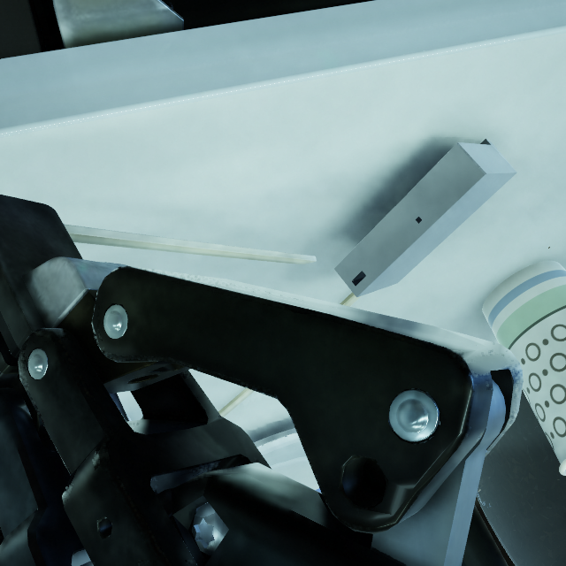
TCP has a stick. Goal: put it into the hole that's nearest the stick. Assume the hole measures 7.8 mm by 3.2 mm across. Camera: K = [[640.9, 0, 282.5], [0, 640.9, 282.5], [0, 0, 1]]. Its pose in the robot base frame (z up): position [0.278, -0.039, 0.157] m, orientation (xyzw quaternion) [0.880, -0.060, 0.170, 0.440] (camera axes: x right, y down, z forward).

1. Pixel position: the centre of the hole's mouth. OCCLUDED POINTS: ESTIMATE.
[358, 278]
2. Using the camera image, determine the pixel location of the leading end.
[309, 260]
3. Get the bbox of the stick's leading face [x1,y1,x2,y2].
[301, 255, 316, 264]
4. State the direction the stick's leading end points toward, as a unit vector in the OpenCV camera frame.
[0.50, 0.02, 0.87]
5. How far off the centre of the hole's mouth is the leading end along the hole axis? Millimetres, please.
40.2 mm
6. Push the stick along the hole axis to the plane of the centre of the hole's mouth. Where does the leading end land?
[356, 249]
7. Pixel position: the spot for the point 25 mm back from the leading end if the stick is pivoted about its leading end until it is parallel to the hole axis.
[273, 268]
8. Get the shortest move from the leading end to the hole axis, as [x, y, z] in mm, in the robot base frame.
[-1.7, -9.1, 9.6]
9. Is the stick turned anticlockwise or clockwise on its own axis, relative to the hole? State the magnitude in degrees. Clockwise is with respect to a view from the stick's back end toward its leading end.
27 deg clockwise
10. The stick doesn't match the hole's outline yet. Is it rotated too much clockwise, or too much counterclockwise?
It's rotated too much clockwise.
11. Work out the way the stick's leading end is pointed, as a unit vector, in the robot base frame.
[0.67, -0.68, -0.29]
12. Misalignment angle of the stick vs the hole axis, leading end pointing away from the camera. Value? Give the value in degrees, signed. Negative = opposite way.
8
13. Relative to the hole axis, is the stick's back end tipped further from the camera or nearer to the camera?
nearer
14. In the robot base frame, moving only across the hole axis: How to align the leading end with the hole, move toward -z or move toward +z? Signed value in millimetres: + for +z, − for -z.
9.6
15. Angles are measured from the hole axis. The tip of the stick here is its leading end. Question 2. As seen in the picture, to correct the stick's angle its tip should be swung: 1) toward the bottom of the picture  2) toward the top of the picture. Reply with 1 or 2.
2
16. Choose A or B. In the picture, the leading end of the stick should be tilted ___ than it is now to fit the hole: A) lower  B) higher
B
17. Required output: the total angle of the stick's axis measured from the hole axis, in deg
11
